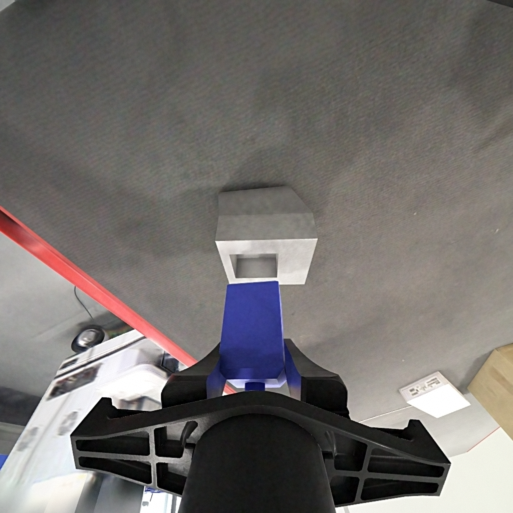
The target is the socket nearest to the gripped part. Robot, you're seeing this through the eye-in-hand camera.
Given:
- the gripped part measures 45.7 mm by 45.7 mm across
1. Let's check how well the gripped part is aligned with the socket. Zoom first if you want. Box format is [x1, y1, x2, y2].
[150, 190, 390, 430]
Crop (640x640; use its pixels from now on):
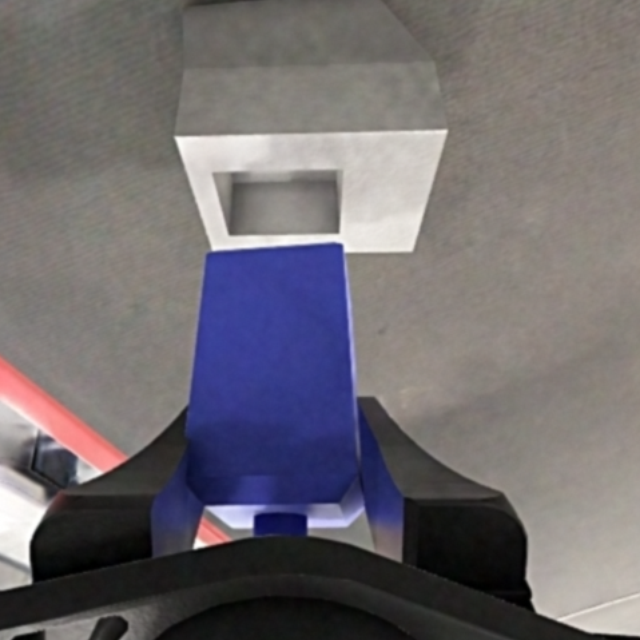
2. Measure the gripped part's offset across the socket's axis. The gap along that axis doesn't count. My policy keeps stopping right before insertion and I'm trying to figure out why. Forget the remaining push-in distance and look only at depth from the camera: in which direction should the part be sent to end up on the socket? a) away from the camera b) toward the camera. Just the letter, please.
a
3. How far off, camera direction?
1.5 mm too close to the camera.
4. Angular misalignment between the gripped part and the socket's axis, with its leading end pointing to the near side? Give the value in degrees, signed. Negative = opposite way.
-5
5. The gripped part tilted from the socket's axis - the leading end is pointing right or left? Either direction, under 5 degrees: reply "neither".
neither
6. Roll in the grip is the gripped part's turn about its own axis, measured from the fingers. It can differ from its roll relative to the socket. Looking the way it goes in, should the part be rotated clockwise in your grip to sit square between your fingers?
Yes
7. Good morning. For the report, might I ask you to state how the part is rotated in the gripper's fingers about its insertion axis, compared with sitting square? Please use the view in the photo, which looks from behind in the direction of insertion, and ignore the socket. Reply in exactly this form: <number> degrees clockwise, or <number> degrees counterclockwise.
7 degrees counterclockwise
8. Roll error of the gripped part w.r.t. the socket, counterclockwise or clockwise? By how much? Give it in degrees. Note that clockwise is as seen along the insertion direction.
6 degrees counterclockwise
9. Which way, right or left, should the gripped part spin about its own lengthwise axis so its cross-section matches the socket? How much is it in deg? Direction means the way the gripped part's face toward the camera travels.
6 degrees right
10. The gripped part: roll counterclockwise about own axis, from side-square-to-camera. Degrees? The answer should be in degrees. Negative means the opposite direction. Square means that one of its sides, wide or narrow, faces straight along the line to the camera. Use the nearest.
9
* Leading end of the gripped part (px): [283, 277]
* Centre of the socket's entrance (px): [280, 205]
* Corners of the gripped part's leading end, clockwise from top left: [207, 248], [341, 238], [349, 302], [235, 309]
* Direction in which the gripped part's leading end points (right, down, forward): [0.01, -0.77, 0.64]
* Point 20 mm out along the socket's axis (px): [280, 251]
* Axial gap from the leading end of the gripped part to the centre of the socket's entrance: 31.4 mm
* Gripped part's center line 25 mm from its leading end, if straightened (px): [282, 346]
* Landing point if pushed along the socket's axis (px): [284, 203]
